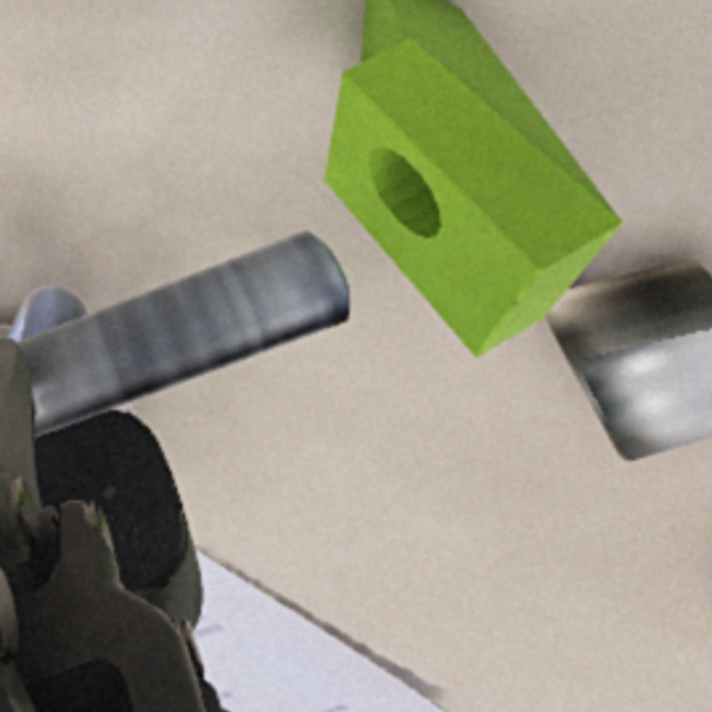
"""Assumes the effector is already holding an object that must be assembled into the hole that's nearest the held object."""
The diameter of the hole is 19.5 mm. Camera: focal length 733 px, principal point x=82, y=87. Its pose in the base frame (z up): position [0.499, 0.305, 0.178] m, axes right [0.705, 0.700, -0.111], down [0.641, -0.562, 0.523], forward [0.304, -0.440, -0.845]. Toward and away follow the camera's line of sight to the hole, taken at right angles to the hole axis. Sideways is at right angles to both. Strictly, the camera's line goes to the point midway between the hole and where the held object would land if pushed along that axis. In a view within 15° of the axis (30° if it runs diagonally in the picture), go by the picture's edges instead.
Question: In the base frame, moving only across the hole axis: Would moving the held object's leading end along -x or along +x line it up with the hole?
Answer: -x
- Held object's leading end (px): x=333, y=271
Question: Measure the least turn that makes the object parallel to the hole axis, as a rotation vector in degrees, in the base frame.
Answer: [-7, 5, 1]
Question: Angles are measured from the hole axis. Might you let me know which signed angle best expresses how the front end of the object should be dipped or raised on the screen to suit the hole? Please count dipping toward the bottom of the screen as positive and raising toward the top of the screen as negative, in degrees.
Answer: -8°
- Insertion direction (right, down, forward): [0.89, -0.43, 0.16]
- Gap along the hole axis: 17.4 mm
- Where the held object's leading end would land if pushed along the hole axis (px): x=404, y=232
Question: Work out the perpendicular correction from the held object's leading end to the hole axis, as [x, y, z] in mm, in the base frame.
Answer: [-10.1, 5.8, 1.1]
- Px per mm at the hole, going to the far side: 2.3
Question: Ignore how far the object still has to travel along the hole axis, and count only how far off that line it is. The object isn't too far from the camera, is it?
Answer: Yes, it is.
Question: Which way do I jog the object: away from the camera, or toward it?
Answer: toward
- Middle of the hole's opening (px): x=402, y=192
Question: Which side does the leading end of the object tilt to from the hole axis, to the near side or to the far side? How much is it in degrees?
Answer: Near side, 4°
